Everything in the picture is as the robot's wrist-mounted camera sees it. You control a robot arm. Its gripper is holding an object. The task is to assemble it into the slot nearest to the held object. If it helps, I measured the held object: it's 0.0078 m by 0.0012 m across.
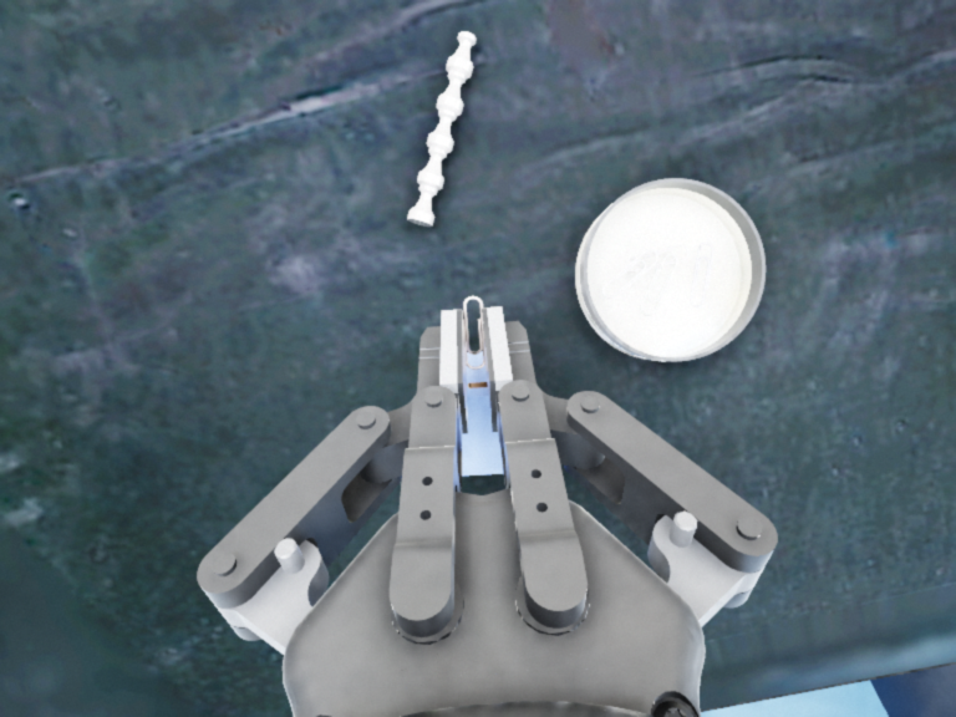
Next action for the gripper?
Move the object 2.0 mm to the right and 1.8 mm nearer to the camera. Then slide it straight in.

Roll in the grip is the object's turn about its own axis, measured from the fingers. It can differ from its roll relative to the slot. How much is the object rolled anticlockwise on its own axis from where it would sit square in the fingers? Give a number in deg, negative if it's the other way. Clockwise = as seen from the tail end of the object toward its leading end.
0

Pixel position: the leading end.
(476, 369)

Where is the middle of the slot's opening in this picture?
(482, 384)

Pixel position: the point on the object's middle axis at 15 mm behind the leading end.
(473, 332)

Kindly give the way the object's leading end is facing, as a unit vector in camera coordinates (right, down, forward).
[0.06, 0.87, 0.50]

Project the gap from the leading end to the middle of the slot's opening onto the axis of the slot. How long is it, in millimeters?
5.3 mm

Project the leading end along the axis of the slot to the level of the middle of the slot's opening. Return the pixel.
(477, 382)
